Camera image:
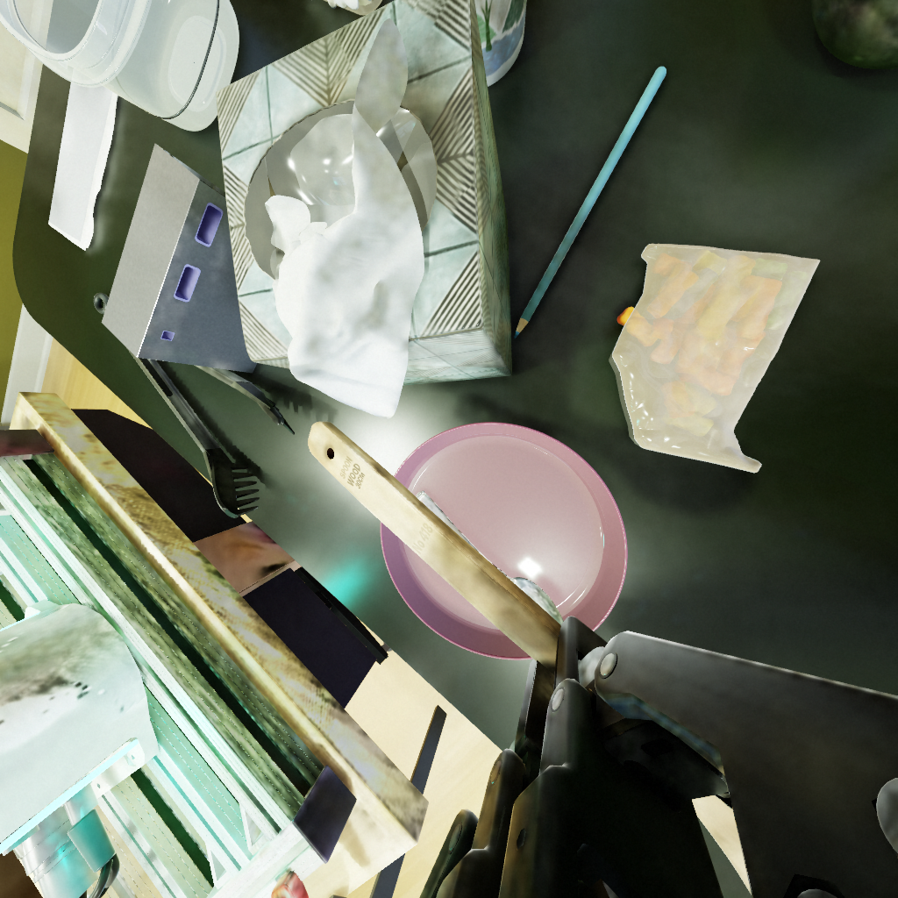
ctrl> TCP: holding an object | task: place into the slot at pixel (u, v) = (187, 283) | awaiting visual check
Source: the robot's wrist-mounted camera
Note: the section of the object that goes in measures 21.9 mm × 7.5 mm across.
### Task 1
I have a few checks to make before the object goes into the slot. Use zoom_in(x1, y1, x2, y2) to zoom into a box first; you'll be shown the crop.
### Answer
zoom_in(30, 160, 530, 660)
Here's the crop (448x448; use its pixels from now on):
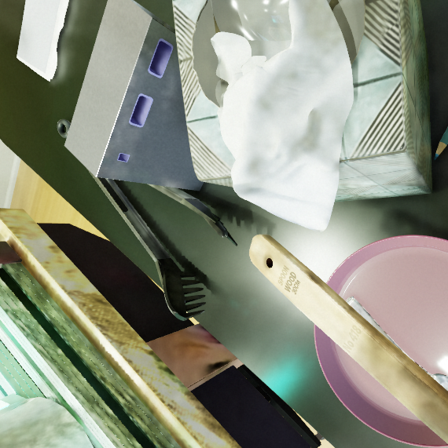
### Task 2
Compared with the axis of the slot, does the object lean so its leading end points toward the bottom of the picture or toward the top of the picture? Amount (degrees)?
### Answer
1 degree down
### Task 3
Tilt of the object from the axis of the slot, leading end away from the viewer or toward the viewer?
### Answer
away
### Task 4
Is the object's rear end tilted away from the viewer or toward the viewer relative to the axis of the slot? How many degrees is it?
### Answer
15 degrees toward
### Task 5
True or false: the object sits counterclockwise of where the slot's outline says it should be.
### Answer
True.
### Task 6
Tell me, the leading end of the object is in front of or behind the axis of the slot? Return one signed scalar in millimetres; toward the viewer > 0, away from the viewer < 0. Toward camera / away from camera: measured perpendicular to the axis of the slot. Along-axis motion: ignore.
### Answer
14.0
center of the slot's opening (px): [141, 111]
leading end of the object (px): [255, 243]
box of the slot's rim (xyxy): [129, 94, 152, 126]
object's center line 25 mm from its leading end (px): [278, 265]
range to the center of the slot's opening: 30.3 cm
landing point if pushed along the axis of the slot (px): [108, 107]
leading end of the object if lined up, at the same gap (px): [279, 235]
